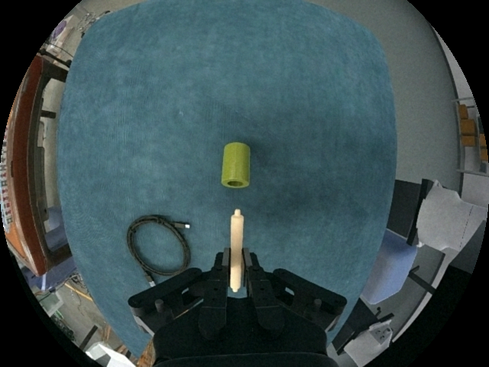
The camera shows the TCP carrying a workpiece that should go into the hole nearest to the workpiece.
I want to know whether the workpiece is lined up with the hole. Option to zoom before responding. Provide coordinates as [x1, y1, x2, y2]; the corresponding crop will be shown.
[200, 160, 300, 260]
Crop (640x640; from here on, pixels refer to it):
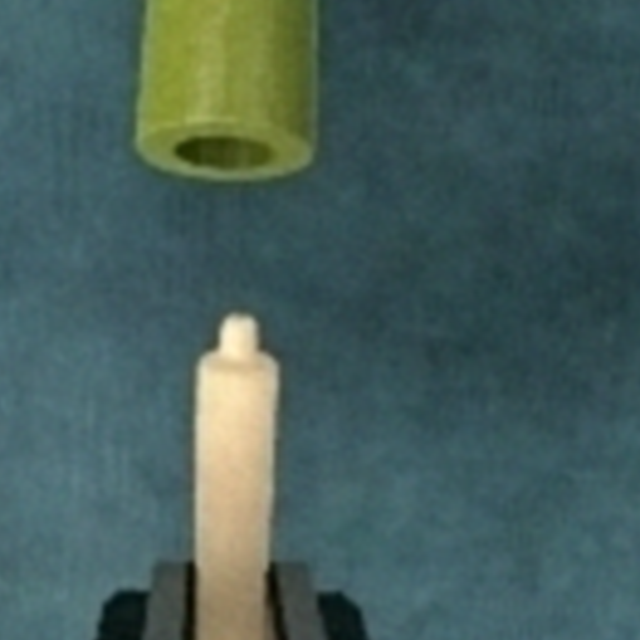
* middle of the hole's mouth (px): [225, 153]
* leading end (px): [239, 318]
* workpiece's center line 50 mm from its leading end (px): [229, 620]
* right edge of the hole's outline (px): [277, 155]
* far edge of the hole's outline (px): [224, 169]
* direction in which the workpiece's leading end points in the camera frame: [0.05, -0.98, -0.17]
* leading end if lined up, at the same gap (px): [217, 324]
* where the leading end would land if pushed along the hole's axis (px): [246, 142]
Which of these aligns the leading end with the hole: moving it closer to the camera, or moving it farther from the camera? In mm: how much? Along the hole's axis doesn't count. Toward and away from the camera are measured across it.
Unclear from this view: somewhere between 3.0 mm closer and 7.0 mm farther. I'd look again from closer, or from another side.
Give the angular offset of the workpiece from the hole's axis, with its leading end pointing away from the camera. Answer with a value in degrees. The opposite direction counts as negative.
-29
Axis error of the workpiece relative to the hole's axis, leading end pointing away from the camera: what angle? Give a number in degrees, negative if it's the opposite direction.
-29
